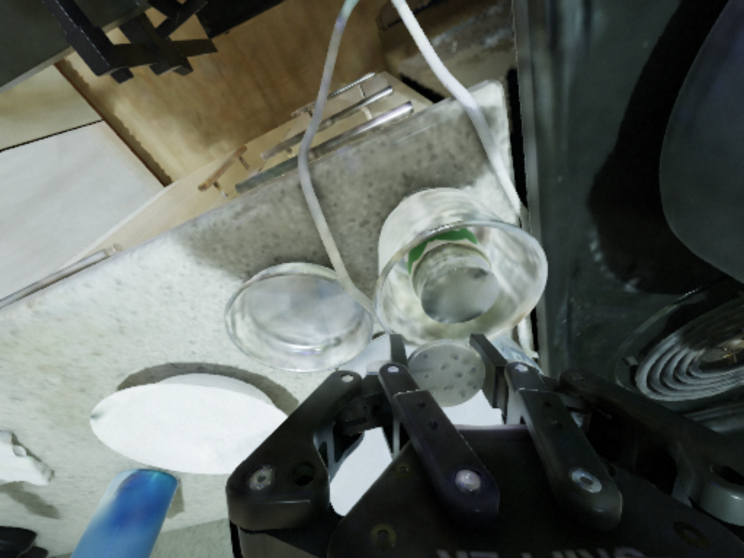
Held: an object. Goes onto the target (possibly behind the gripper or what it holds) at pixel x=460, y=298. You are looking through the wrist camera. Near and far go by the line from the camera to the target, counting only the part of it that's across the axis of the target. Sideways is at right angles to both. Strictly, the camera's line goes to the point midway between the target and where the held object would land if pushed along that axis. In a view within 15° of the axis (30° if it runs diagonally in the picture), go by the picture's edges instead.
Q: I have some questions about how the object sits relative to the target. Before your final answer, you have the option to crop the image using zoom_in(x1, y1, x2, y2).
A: zoom_in(360, 210, 570, 420)
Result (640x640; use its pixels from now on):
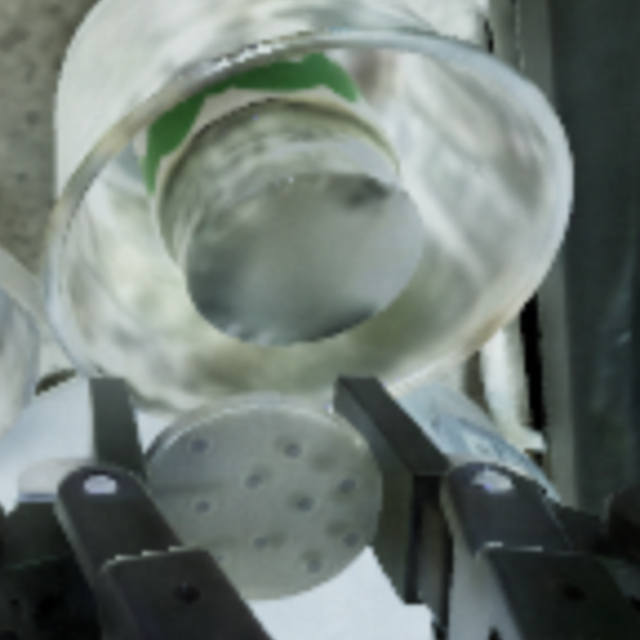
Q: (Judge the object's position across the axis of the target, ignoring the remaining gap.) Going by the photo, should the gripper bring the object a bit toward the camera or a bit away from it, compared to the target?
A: A bit toward the camera, 15.6 mm.
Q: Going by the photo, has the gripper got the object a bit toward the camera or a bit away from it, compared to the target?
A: A bit away from the camera, 15.6 mm.
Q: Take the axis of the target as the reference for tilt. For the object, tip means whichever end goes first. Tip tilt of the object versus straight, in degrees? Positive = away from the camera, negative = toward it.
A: +16°
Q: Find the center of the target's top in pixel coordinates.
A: (305, 267)
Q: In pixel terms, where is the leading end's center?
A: (252, 490)
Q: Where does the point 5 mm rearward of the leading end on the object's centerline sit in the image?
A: (258, 512)
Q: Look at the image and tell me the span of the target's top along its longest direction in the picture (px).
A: 248 px
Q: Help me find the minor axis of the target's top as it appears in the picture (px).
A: 167 px
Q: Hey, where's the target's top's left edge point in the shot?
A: (190, 304)
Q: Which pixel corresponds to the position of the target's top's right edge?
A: (426, 228)
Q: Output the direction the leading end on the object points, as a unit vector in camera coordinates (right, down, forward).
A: [0.03, -0.39, 0.92]
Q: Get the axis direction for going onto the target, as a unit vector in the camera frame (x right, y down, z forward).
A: [-0.06, -0.62, 0.78]
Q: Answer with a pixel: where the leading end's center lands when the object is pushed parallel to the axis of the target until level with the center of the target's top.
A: (214, 359)
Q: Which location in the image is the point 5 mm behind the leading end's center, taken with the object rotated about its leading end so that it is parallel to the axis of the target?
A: (260, 518)
